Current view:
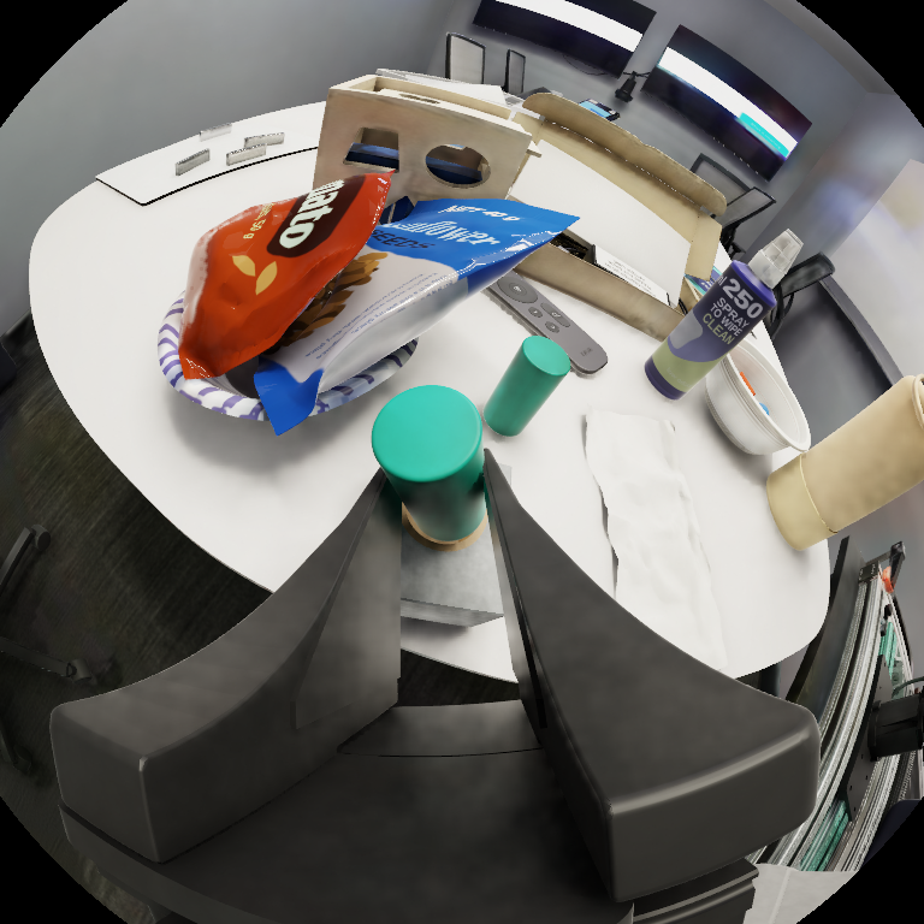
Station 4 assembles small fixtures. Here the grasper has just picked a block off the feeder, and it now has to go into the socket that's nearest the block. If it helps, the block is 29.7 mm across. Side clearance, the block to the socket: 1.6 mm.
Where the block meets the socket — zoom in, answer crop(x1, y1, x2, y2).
crop(360, 310, 650, 600)
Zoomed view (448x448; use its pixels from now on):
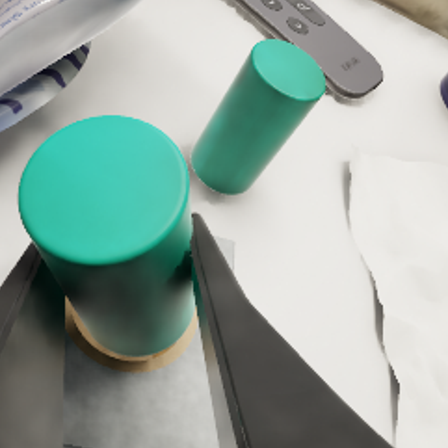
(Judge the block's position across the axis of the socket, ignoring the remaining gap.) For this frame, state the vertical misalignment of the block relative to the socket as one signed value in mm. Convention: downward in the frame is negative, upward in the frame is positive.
-2.8 mm
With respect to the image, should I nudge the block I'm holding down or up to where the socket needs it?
up
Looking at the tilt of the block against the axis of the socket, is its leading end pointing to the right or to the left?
right
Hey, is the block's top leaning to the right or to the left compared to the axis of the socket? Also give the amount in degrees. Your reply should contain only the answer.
left, 22°
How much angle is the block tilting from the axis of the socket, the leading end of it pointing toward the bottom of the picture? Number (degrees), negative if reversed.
-5
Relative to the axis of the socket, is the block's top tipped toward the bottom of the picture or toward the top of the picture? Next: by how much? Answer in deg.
down, 5°
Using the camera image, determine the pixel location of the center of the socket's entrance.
(130, 303)
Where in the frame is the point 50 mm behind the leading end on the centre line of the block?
(108, 210)
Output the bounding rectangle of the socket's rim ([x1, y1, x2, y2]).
[70, 249, 187, 361]
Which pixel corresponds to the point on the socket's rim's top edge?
(131, 249)
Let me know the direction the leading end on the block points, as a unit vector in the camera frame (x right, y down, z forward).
[0.08, 0.43, 0.90]
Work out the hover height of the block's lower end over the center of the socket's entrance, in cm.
0.77 cm
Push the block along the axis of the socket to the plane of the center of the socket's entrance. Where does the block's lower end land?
(130, 313)
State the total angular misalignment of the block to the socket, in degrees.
23°
